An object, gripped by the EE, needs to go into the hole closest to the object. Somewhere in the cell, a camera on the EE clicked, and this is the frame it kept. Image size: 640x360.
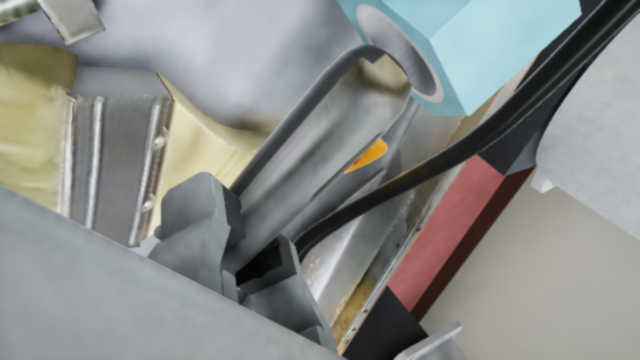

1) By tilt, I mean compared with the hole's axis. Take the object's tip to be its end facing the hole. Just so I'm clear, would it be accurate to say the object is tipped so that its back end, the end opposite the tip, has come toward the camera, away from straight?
Yes
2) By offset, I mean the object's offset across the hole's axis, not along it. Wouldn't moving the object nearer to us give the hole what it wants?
Yes
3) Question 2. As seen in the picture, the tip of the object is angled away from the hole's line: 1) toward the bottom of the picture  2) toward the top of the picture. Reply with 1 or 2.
2
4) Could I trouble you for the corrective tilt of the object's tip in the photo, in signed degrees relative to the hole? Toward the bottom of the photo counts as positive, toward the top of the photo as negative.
+4.5°
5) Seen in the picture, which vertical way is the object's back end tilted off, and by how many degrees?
Down, 4.5°
